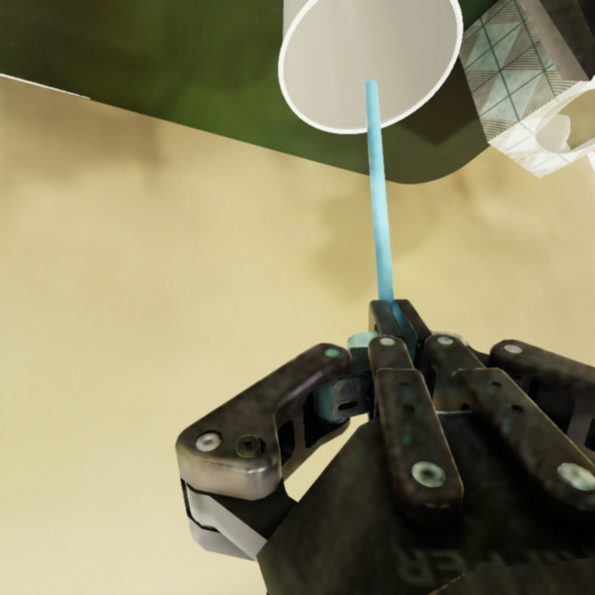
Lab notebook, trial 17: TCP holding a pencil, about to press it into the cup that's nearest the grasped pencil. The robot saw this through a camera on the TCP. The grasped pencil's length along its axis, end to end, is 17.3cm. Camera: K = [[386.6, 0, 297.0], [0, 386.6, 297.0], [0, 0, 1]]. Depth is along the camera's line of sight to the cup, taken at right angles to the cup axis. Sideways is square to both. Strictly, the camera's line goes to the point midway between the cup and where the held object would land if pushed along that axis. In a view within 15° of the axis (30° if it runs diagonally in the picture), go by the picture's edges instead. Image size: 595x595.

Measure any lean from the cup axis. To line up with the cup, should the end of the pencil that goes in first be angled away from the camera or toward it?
away

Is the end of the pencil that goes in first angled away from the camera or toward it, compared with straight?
toward

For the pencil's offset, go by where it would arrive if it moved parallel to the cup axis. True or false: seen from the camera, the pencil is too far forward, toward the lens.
True

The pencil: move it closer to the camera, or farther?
Farther

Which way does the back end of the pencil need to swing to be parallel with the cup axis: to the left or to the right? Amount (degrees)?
Right, 7°
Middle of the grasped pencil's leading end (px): [370, 83]
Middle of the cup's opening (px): [368, 67]
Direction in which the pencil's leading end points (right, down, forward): [-0.01, -0.96, 0.28]
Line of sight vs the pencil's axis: 46°
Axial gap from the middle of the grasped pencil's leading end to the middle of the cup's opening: 17.5 mm
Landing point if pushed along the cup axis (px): [365, 59]
